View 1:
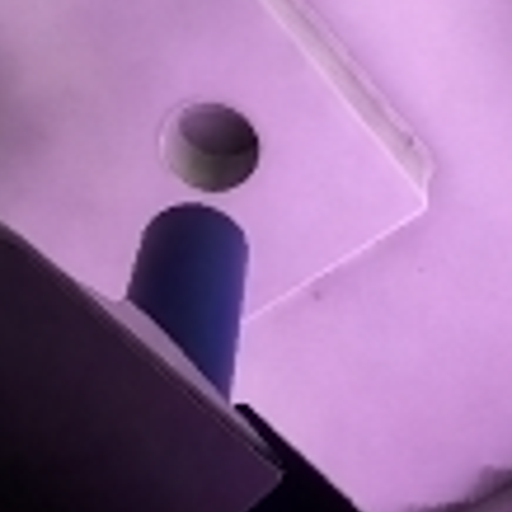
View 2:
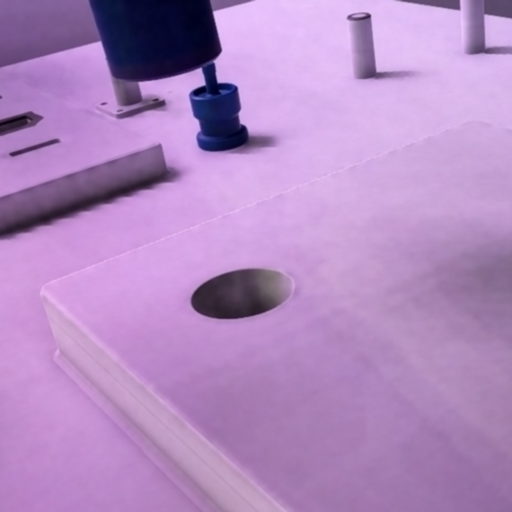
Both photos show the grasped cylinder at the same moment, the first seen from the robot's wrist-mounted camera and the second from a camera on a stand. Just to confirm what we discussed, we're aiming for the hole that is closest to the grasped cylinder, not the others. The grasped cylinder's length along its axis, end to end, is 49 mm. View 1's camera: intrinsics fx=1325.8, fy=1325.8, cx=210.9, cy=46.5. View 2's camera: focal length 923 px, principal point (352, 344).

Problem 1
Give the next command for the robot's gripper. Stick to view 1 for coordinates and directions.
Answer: Swing the grasped cylinder's back end 3 deg to the left, pivoting on its leading end. Shift the grasped cylinder 2.7 mm to the left and 3.3 mm away from the viewer. Then slide it straight in.
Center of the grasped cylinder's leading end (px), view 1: (194, 250)
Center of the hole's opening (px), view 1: (210, 148)
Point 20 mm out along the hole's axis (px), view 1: (191, 203)
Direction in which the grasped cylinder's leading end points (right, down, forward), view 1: [0.09, -0.37, 0.92]
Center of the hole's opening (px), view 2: (242, 291)
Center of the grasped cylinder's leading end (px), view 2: (167, 64)
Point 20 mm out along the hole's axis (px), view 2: (219, 177)
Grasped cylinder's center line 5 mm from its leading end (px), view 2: (158, 28)
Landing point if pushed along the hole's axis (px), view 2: (218, 300)
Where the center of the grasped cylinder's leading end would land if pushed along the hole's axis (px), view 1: (230, 136)
